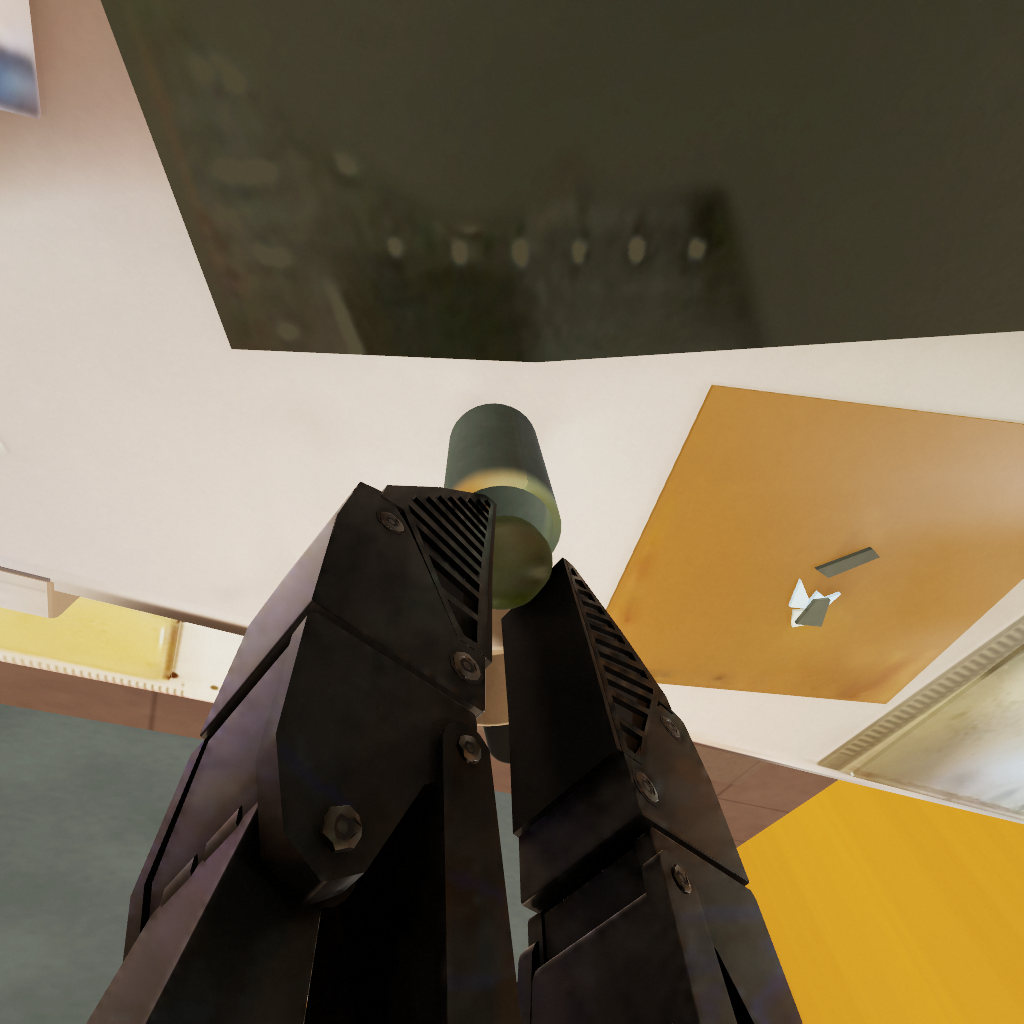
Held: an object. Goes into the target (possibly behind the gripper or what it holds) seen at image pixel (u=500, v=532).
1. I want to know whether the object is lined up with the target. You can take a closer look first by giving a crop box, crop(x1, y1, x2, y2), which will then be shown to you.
crop(410, 440, 620, 650)
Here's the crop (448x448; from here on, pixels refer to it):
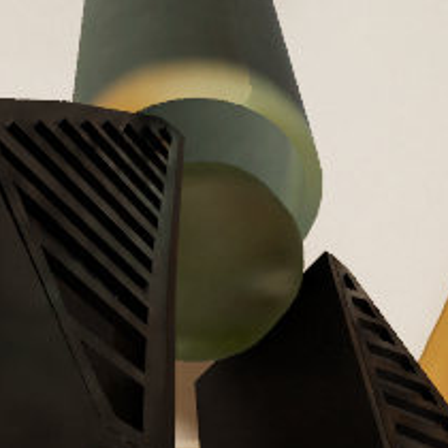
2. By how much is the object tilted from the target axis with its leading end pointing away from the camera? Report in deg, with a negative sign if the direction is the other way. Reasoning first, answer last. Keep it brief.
Leading end at [197, 252]
10 mm back along its center line: [214, 283]
If it were straight, that would be at [201, 301]
The difference has a component of 14.4 px toward the camera
At about 6.16 px/mm, that's 14.4 / 6.16 = 2.3 mm
Its rear end leans asin(2.3 / 10) = 13° that way, so its leading end points away from the camera
Answer: 13
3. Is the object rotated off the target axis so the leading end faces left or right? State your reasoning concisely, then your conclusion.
Leading end at [197, 252]
10 mm back along its center line: [214, 283]
If it were straight, that would be at [201, 301]
The difference has a component of 14.3 px right
At about 8.02 px/mm, that's 14.3 / 8.02 = 1.8 mm
Its rear end leans asin(1.8 / 10) = 10° that way, so its leading end points left
Answer: Left
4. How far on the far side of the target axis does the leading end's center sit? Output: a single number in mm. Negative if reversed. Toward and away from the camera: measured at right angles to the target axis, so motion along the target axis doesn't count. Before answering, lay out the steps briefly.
Leading end at [197, 252], target at [193, 197]
Gap along the axis ≈ 12.8 mm
Pushed straight in, it lands at [192, 197]
Its miss has a component of 0.6 px away from the camera
Scale that way ≈ 5.66 px/mm
Offset = 0.6 / 5.66 = 0.1 mm
Answer: 0.1
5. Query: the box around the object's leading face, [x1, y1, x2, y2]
[100, 159, 290, 339]
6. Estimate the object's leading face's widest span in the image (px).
194 px
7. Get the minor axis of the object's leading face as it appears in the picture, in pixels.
173 px
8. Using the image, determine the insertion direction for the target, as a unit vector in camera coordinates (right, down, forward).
[-0.07, -0.53, 0.84]
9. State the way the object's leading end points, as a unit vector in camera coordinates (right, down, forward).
[-0.23, -0.30, 0.93]
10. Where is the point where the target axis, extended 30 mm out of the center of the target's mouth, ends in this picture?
[205, 341]
